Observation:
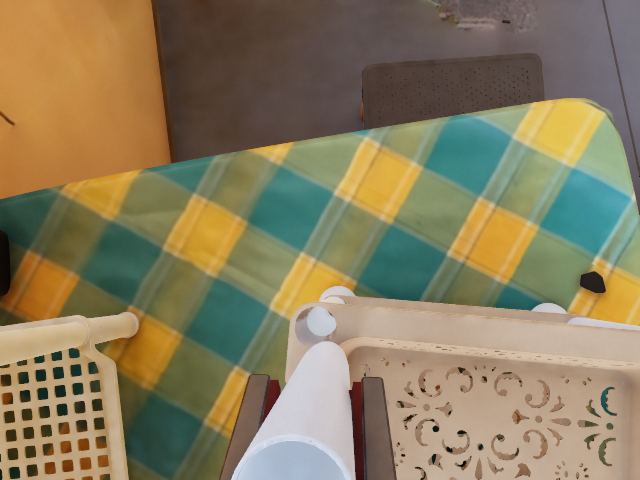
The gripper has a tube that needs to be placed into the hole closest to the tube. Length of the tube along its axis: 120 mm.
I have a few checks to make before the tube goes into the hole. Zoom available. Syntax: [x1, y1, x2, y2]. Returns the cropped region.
[230, 280, 420, 470]
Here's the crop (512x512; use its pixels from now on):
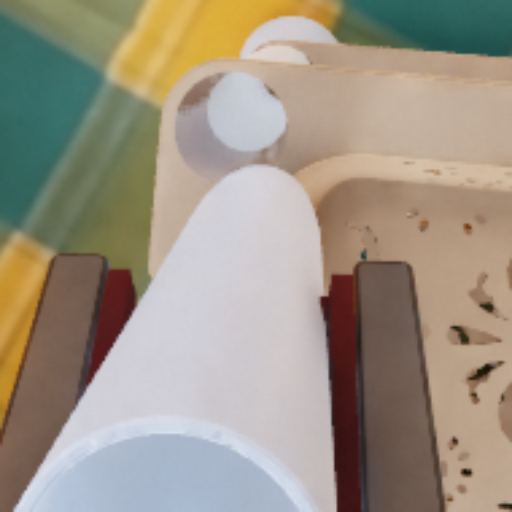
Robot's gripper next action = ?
Shift the tube 4.4 mm to the left and 12.2 mm toward the top of the picture. Then slide it straight in.
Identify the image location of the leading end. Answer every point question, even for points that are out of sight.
x=259, y=219
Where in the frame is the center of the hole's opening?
x=230, y=129
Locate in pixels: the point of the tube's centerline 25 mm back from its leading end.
x=251, y=252
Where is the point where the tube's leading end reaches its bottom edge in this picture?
x=259, y=274
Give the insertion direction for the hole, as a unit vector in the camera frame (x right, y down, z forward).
[0.08, 0.08, 0.99]
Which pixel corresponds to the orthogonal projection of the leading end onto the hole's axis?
x=228, y=130
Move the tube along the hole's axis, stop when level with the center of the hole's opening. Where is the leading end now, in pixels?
x=261, y=215
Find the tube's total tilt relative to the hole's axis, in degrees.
1
